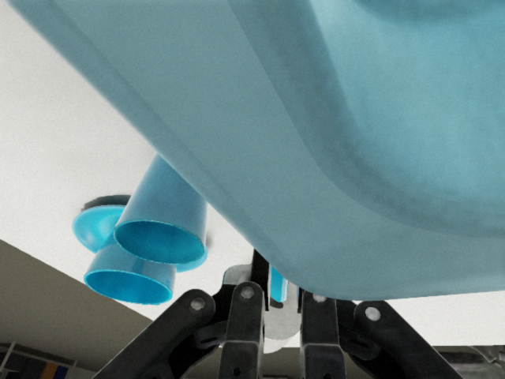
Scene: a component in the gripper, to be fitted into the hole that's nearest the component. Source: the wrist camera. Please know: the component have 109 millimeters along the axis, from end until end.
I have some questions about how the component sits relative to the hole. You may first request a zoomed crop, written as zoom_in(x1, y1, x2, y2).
zoom_in(250, 270, 350, 370)
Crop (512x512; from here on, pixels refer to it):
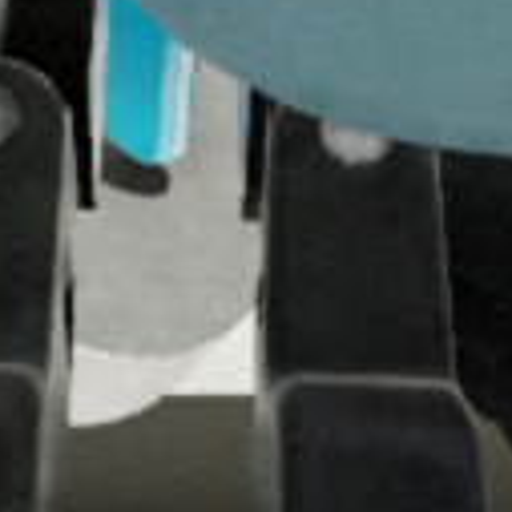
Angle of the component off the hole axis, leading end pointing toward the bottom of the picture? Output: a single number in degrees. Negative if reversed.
+1
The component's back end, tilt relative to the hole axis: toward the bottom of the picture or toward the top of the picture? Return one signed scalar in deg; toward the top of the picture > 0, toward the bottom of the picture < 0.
+1
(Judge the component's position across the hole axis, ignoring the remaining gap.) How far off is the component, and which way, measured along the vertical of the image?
3.2 mm toward the bottom
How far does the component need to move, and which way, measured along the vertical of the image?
3.2 mm toward the top
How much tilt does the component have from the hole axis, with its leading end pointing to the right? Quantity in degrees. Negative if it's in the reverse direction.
+11
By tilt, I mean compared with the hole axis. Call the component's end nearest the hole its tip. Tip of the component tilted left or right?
Right
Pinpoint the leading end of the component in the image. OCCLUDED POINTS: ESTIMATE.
[145, 155]
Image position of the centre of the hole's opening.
[122, 167]
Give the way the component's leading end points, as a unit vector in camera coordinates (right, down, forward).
[0.04, 0.63, 0.78]
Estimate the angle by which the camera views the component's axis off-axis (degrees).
20 degrees
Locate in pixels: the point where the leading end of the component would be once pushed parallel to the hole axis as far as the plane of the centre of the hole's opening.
[123, 189]
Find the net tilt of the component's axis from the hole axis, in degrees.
11 degrees
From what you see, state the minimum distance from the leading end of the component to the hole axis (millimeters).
3.2 mm
